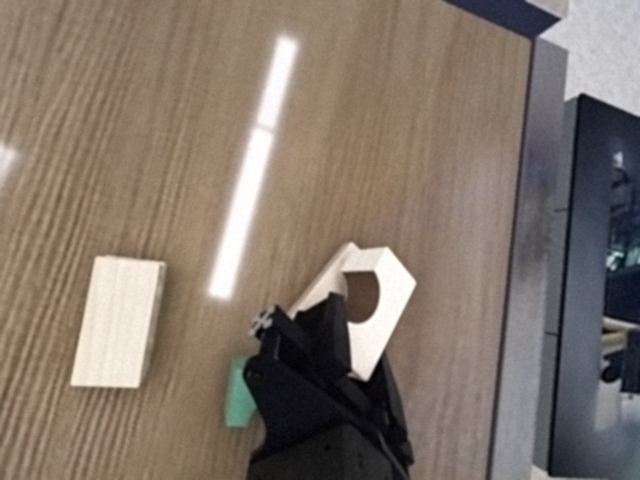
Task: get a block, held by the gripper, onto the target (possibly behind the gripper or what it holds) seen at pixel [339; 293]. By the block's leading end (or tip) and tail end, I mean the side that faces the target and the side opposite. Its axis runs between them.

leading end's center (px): (341, 308)
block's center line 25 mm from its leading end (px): (373, 311)
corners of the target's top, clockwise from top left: (351, 240), (384, 271), (326, 347), (290, 317)
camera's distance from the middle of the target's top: 21.3 cm
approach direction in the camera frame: [-0.29, 0.08, 0.95]
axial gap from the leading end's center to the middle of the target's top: 12.9 mm
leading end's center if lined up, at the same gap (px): (347, 294)
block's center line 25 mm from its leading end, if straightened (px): (358, 313)

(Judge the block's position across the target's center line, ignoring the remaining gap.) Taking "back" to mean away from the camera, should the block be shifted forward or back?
back

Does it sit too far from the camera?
No.

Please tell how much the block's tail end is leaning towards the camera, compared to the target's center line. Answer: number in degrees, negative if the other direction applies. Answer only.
-18

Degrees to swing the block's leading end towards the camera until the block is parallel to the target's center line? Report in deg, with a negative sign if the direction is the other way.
-18

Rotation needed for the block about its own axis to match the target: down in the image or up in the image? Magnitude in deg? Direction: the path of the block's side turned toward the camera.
0°

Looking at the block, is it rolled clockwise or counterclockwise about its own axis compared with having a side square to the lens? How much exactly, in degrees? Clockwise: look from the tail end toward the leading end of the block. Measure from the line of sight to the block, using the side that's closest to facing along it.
clockwise, 33°

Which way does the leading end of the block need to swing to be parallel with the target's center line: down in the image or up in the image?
up

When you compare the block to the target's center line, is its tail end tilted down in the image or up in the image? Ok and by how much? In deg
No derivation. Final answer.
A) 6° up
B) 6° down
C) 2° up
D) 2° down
A
